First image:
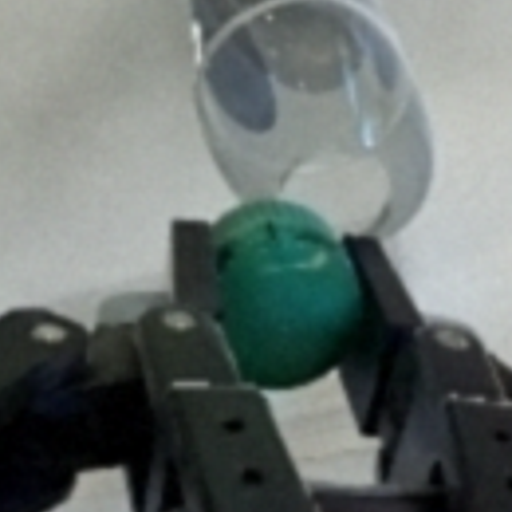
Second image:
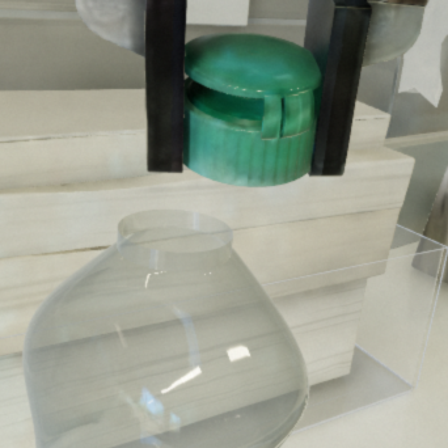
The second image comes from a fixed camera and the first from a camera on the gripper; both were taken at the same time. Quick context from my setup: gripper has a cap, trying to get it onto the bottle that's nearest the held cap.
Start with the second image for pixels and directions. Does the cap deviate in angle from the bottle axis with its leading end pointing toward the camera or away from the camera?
away

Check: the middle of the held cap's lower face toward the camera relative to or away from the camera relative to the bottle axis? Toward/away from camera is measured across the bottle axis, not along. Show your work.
The second image: leading end at x=246, y=150, bottle at x=175, y=248
The first image: leading end at x=267, y=271, bottle at x=332, y=192
Let g be the gap along the axis, d the offset away from the second image's camera, and s the offset to the right in the second image
s ≈ 12.8 mm
In the second image it looks 21.8 mm out along the axis: 0.92 g + 0.4 d - 0.02 s = 21.8
In the first image it looks 11.9 mm out along the axis: 0.53 g + 0.74 d - 0.42 s = 11.9
Solving: g = 20.1 mm, d = 9.0 mm
Final answer: away

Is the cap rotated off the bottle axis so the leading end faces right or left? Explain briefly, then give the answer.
Leading end at x=246, y=150
20 mm back along its center line: x=253, y=62
If it were straight, that would be at x=255, y=55
The difference has a component of 2.7 px left
At about 5.07 px/mm, that's 2.7 / 5.07 = 0.5 mm
Its rear end leans asin(0.5 / 20) = 1° that way, so its leading end points right
Final answer: right

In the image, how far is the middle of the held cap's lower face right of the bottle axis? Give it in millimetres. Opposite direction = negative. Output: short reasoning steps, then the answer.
Leading end at x=246, y=150, bottle at x=175, y=248
Gap along the axis ≈ 20.2 mm
Pushed straight on, it lands at x=237, y=237
Its miss has a component of 60.7 px right
Scale that way ≈ 4.73 px/mm
Offset = 60.7 / 4.73 = 12.8 mm
Final answer: +12.8

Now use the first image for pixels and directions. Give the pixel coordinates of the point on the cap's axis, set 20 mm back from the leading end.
x=283, y=319

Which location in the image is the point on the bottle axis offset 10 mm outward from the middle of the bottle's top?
x=338, y=218

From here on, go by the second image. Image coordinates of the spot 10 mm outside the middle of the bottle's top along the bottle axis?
x=178, y=203

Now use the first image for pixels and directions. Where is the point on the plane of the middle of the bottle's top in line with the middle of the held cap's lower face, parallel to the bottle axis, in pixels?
x=262, y=214

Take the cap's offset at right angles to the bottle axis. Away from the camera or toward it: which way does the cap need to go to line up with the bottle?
toward

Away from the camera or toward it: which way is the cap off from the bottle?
away
